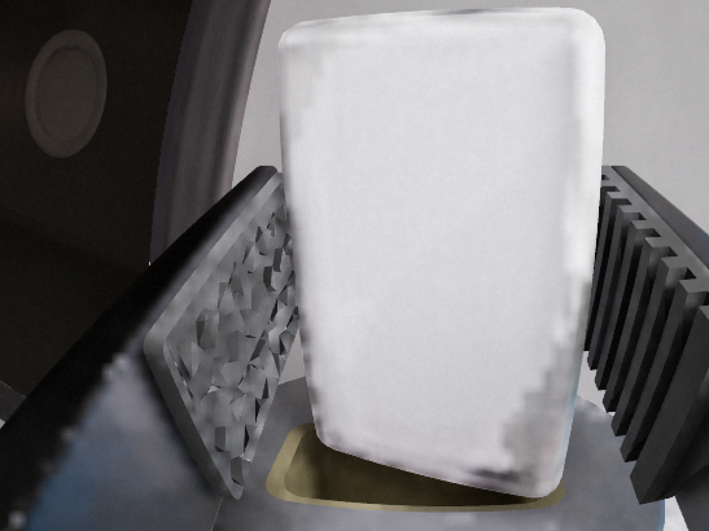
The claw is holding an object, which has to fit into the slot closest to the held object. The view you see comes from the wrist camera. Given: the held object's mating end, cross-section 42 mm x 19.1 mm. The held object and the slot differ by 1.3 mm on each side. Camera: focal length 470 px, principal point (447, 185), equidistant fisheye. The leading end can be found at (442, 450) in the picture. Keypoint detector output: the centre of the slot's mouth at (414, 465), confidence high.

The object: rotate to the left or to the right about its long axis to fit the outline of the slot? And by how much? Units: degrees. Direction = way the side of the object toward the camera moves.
18° right
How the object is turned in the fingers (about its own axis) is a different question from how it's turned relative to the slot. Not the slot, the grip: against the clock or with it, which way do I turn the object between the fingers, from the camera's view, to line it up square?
against
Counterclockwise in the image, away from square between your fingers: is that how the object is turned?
No
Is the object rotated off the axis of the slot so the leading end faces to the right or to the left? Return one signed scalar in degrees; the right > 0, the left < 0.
1
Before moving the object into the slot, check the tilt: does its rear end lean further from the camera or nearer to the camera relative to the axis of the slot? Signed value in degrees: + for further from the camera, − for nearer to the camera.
-6
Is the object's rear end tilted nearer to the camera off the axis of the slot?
yes
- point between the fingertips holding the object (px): (442, 241)
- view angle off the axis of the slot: 51°
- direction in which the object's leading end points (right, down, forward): [0.00, 0.98, 0.20]
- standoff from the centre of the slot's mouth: 3.5 mm
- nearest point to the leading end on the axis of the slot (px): (414, 450)
